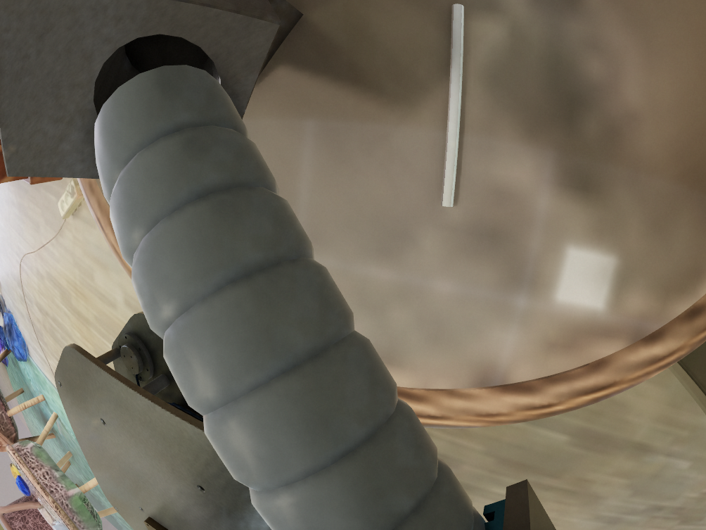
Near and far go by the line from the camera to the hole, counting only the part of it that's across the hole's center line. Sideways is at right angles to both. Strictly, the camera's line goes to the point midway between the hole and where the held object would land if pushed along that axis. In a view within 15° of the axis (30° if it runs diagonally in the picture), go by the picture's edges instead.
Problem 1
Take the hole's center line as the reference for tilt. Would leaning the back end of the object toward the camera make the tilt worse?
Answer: No
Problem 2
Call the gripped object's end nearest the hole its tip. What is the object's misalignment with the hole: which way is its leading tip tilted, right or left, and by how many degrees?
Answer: Left, 20 degrees
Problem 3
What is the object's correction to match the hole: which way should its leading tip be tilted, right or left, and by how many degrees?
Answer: Right, 20 degrees
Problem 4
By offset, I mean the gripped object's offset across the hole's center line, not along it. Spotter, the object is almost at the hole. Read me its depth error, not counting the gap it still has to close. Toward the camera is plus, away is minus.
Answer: +1.4 mm
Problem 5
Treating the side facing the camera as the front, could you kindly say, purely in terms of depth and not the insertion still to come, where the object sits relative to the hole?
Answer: In front of it
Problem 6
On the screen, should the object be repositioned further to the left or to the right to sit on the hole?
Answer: It should be repositioned further to the left.
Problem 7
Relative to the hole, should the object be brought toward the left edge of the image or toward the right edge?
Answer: It should be brought toward the left edge.
